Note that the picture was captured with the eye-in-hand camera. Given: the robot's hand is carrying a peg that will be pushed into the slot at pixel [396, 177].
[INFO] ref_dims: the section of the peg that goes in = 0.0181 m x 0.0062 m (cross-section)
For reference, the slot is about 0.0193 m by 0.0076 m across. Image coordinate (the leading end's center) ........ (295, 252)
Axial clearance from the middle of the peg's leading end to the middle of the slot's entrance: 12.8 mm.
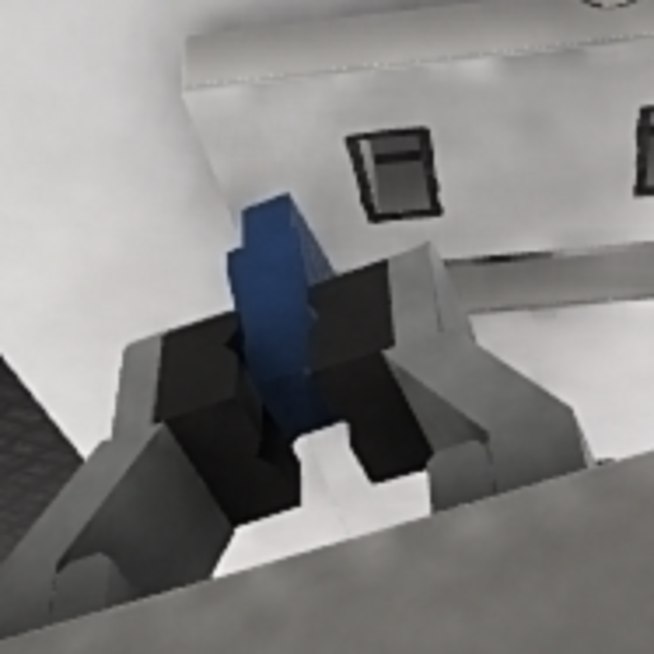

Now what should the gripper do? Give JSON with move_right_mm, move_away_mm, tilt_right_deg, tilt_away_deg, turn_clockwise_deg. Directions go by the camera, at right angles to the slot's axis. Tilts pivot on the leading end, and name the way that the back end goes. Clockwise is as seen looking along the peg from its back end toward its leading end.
{"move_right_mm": 13.1, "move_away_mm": 4.0, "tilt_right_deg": -3, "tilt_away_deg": 21, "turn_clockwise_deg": 14}
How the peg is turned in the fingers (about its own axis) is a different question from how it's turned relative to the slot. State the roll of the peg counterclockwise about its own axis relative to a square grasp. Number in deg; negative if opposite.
1
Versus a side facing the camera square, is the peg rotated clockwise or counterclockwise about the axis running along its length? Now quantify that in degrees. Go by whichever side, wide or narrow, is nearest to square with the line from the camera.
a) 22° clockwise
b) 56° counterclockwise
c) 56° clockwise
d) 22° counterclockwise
d
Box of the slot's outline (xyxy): [358, 134, 431, 217]
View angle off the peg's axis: 40°
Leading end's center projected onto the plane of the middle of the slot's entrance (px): (294, 164)
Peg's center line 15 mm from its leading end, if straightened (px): (297, 363)
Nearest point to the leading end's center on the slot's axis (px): (401, 264)
